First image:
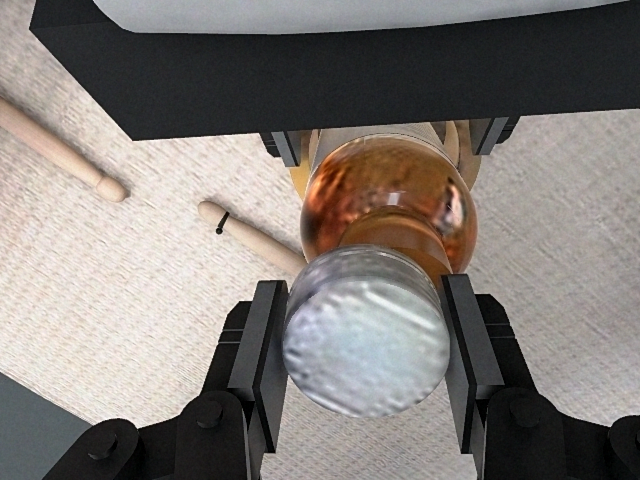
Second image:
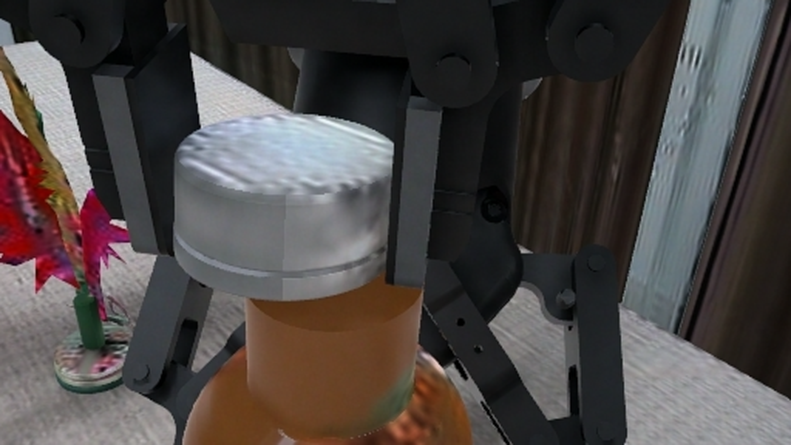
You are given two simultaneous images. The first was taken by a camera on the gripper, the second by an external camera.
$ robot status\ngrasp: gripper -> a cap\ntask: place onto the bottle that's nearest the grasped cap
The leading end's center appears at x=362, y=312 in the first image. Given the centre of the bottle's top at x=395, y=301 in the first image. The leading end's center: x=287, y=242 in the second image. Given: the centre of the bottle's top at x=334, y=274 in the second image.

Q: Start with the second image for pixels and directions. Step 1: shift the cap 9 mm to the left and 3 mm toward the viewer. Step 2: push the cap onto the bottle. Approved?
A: No. That move goes the wrong way. Swing the cap's tail end 2 degrees to the left and 4 degrees toward the viewer, pivoting on its leading end. Shift the cap 9 mm to the right and 3 mm toward the viewer. Then guide it straight on.
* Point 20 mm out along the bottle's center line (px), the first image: x=399, y=348
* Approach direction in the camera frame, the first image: [0.09, -0.46, 0.88]
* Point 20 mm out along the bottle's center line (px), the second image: x=334, y=180
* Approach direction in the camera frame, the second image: [-0.04, 0.86, 0.51]
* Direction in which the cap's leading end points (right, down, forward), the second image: [-0.07, 0.89, 0.45]
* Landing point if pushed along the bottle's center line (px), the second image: x=288, y=268
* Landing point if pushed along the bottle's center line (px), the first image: x=362, y=300
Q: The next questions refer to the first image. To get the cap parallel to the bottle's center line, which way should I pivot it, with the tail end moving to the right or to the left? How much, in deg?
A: Left, 1 degree
